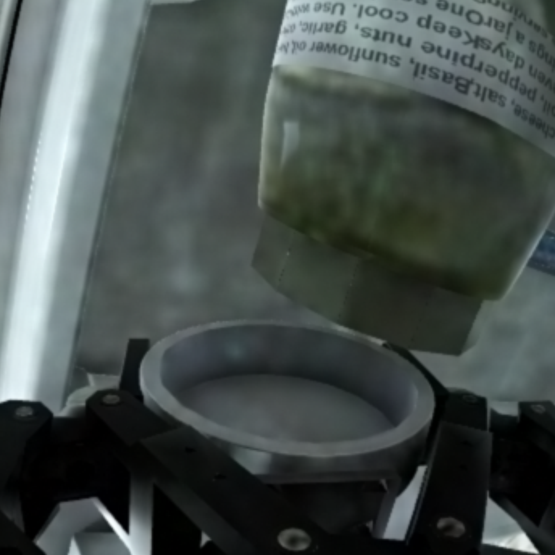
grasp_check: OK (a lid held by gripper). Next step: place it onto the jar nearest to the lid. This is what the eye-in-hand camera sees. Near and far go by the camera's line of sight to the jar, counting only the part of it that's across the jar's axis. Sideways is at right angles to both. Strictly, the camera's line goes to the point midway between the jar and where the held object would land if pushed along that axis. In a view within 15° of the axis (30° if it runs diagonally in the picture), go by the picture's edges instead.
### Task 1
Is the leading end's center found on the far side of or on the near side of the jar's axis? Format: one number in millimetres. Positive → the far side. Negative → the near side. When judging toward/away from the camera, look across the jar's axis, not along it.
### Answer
-26.6
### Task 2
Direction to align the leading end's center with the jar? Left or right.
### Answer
right
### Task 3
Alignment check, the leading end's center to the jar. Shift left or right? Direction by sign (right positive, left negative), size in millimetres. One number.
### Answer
+11.6
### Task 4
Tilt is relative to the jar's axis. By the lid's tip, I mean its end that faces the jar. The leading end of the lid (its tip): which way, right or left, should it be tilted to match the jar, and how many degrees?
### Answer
Right, 12°
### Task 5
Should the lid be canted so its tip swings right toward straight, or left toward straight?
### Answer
Right
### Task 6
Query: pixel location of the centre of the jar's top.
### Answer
[364, 296]
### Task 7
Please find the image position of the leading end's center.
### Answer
[289, 370]
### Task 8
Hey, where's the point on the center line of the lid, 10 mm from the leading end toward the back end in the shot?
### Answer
[284, 406]
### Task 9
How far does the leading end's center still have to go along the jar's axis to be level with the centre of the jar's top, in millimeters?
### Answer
17.7 mm
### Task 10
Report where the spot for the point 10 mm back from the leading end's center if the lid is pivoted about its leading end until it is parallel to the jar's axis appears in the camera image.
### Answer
[276, 403]
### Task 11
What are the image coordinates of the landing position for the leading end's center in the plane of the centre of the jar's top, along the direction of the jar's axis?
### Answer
[313, 306]
